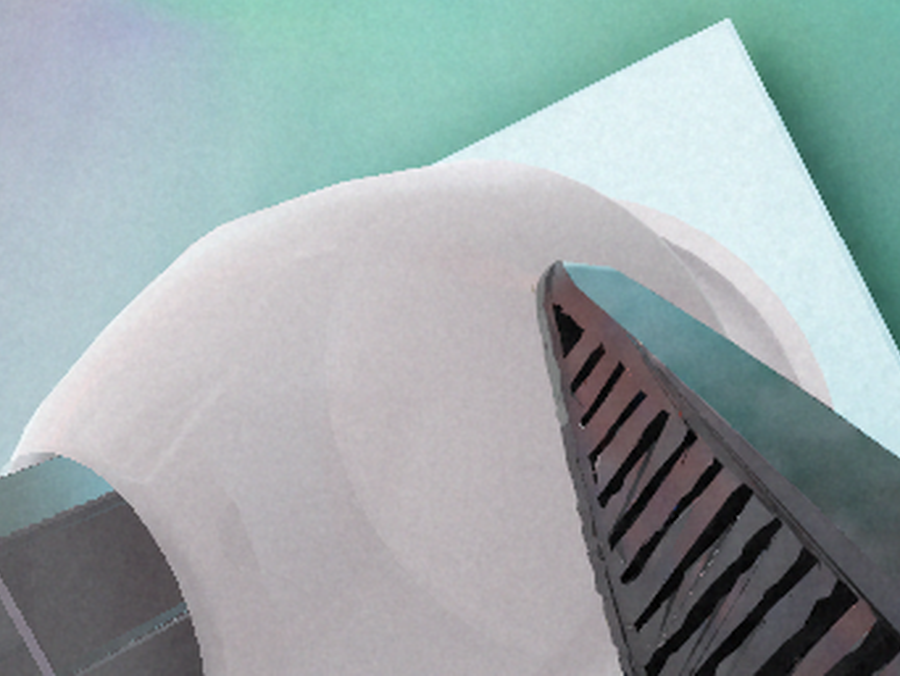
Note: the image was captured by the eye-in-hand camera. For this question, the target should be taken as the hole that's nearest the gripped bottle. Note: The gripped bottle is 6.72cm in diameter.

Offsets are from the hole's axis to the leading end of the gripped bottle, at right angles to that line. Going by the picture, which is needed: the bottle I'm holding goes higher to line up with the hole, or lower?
lower
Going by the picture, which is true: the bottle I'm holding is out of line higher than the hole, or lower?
higher
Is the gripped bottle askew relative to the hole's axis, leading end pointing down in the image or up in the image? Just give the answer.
up
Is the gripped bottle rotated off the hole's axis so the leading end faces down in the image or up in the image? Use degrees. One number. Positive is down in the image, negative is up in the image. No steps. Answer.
-10
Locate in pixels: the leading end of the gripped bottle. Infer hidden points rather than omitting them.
[516, 410]
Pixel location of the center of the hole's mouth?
[564, 455]
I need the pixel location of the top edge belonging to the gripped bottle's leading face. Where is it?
[489, 160]
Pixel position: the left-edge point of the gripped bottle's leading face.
[329, 378]
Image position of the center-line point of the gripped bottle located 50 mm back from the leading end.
[237, 555]
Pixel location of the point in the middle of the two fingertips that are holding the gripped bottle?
[339, 338]
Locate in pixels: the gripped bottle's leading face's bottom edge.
[541, 652]
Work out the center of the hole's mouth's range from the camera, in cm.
17.0 cm
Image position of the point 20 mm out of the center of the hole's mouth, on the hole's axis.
[534, 480]
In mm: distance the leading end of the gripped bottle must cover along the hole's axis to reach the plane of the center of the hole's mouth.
Can't tell exactly from nearly end-on: probably 2 to 20 mm. A side view would settle it.
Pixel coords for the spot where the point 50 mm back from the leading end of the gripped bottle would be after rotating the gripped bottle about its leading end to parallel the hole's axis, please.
[389, 479]
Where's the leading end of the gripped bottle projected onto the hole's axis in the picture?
[540, 475]
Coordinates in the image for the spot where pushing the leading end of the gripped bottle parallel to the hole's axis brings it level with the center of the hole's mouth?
[541, 396]
